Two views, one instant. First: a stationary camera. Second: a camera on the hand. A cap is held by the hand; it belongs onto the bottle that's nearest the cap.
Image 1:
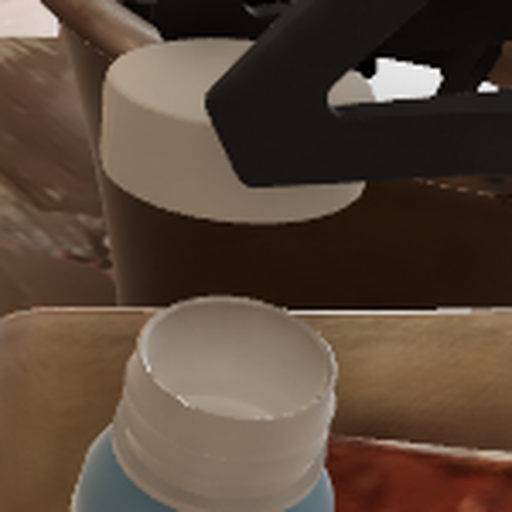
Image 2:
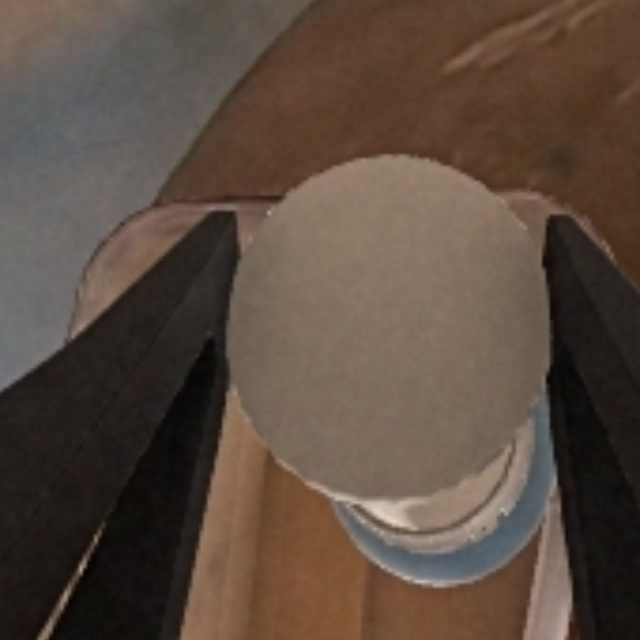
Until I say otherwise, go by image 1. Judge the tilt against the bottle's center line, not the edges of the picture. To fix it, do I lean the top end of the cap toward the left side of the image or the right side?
Right side

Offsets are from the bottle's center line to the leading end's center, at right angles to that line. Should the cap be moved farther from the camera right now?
Yes

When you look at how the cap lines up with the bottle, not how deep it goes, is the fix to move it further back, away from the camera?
Yes

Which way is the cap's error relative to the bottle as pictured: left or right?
Left

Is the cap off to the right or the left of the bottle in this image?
The left

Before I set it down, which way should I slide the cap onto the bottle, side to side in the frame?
Right

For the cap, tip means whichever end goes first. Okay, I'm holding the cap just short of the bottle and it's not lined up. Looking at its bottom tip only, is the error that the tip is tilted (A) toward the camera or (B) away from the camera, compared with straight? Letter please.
A

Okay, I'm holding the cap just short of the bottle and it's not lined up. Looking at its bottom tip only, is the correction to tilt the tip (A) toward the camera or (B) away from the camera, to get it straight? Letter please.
B

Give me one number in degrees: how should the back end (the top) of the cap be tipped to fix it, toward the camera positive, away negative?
+7°
